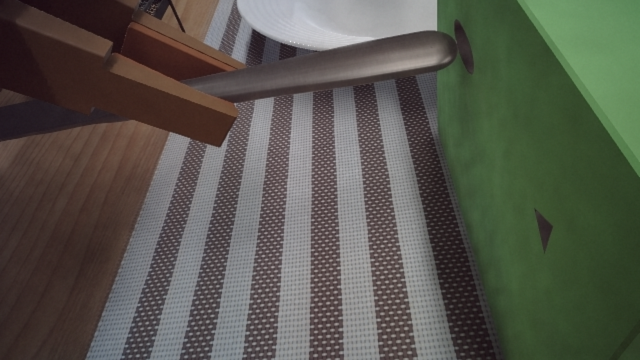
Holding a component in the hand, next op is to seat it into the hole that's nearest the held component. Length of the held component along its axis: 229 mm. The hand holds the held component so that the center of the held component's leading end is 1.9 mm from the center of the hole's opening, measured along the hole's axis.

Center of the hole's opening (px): x=463, y=45
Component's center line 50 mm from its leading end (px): x=286, y=76
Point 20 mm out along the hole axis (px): x=393, y=58
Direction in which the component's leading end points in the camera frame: [0.98, -0.15, -0.12]
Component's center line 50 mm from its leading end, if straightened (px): x=286, y=75
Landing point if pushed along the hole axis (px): x=463, y=44

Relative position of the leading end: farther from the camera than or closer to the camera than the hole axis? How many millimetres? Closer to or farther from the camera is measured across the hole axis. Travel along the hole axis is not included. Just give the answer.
Closer, 0.6 mm

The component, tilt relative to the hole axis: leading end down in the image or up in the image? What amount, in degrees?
0°
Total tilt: 1°
